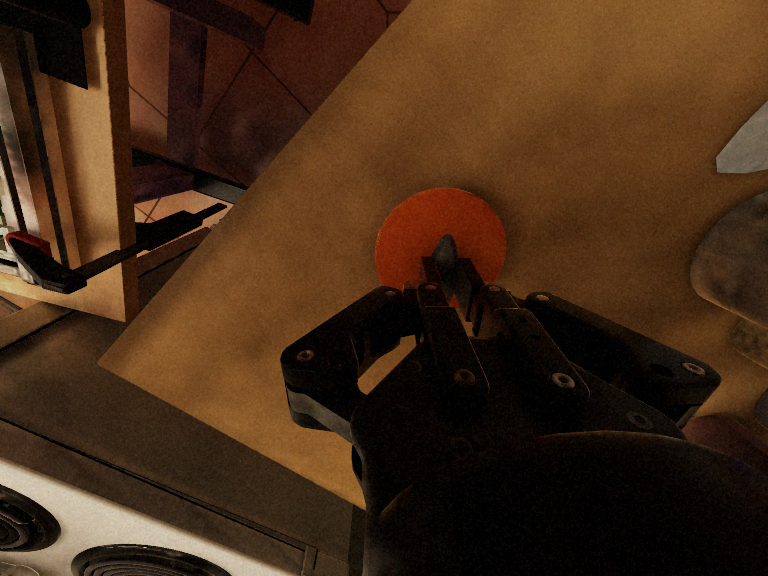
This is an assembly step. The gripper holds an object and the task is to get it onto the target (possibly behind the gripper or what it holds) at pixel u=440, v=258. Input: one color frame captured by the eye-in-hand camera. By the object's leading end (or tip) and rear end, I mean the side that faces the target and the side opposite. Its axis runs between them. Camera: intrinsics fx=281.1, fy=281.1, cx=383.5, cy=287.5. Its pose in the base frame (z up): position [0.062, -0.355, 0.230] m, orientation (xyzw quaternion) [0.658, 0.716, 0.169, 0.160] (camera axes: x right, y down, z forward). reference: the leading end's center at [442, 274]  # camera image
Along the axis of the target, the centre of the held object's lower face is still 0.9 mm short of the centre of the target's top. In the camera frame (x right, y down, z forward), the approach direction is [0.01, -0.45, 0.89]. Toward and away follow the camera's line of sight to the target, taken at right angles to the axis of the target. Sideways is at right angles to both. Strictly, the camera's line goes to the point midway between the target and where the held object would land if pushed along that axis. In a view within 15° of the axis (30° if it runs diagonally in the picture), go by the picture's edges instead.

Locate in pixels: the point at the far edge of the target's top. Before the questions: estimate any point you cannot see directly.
[462, 308]
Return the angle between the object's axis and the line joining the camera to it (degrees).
25
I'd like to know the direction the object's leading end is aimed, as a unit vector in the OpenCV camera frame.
[0.02, -0.43, 0.90]
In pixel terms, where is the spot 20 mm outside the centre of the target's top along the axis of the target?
[446, 271]
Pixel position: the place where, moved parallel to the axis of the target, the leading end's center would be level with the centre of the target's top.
[441, 273]
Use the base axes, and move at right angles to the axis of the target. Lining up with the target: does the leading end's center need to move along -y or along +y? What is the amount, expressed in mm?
3 mm -y
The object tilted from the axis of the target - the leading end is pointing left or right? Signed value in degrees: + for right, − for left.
0
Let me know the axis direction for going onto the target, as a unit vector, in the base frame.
[0.00, 0.00, -1.00]
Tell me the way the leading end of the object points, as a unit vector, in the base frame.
[0.02, 0.01, -1.00]
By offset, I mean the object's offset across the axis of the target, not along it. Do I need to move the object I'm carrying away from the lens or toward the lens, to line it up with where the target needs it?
I need to move it toward the lens.
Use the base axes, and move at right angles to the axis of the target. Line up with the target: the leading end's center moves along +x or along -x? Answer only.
-x
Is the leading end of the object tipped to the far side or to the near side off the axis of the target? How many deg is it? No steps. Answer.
1 degree to the far side
